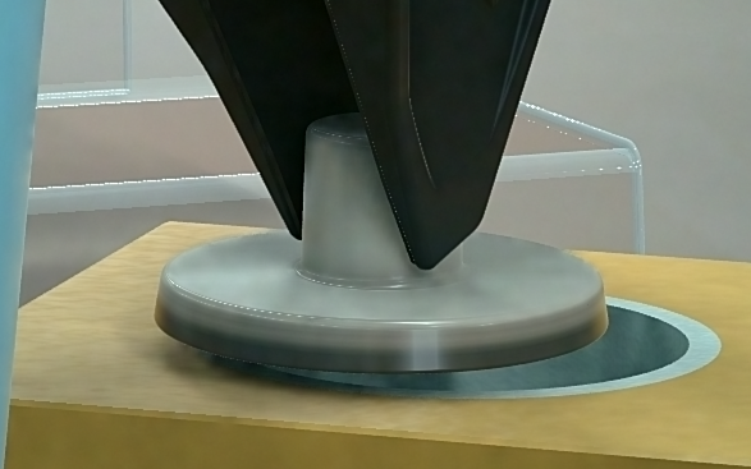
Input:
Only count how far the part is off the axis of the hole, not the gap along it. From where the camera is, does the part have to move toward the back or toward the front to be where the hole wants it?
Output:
back

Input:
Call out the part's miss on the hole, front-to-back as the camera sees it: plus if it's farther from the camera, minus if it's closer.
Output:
-9.5 mm

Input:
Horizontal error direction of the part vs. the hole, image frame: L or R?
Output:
L
